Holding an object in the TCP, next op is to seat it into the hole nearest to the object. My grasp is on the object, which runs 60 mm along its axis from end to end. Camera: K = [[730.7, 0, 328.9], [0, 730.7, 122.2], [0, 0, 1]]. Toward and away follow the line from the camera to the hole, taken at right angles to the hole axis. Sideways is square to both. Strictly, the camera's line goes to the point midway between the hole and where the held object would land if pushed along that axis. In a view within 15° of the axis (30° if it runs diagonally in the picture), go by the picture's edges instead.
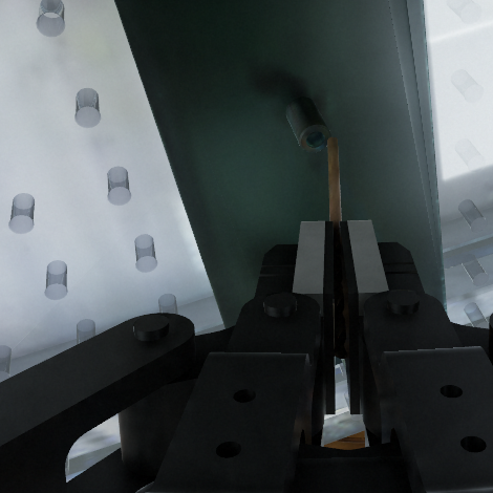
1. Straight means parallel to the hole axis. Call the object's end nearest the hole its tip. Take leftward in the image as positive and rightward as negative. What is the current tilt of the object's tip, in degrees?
-16.2°

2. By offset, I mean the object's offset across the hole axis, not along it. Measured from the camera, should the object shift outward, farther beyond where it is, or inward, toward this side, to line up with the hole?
Inward

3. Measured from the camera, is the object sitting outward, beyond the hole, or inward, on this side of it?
Outward

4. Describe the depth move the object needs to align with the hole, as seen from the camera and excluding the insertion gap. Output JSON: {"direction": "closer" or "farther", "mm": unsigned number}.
{"direction": "closer", "mm": 2.0}

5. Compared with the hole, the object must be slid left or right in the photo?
Left
